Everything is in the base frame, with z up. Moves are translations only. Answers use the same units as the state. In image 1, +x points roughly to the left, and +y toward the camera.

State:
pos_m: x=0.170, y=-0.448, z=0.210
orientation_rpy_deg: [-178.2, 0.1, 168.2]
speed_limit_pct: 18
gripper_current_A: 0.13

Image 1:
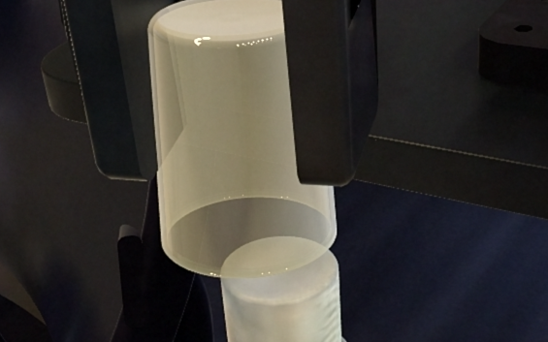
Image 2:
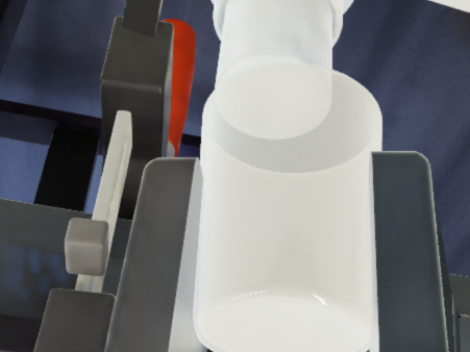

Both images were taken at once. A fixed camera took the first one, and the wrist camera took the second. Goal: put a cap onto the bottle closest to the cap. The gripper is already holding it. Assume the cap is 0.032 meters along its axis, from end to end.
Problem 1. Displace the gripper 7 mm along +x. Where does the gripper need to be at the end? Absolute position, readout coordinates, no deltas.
x=0.177, y=-0.448, z=0.210
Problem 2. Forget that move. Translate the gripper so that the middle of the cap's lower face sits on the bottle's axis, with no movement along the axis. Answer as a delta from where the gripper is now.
x=-0.004, y=-0.002, z=0.000
